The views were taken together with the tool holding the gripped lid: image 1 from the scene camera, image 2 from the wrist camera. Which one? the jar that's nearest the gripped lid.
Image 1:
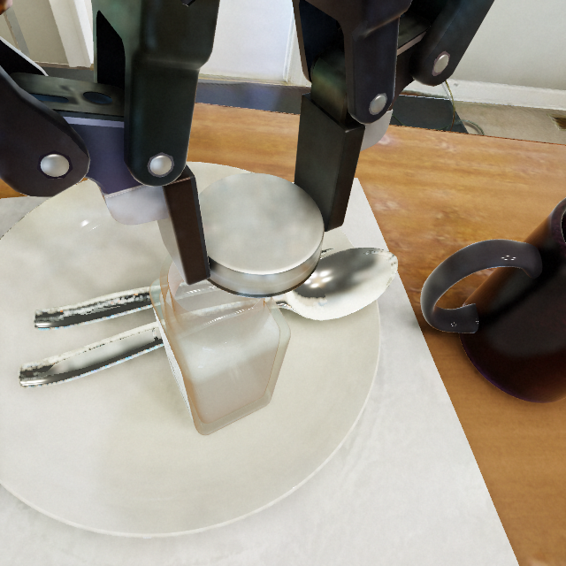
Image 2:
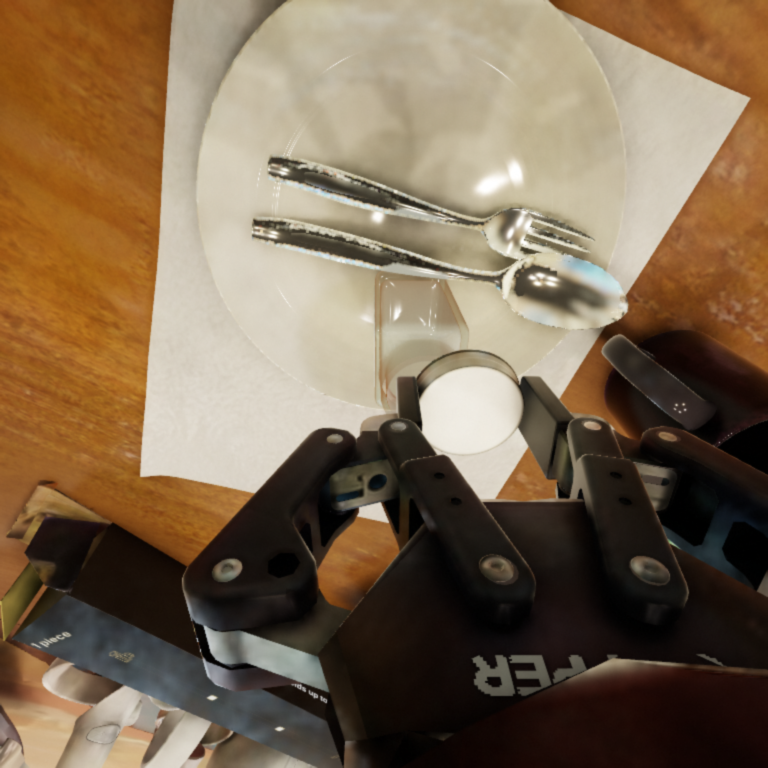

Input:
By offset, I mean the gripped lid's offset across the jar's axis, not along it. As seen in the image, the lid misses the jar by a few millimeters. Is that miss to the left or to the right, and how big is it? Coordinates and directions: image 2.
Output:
To the right, 15 mm
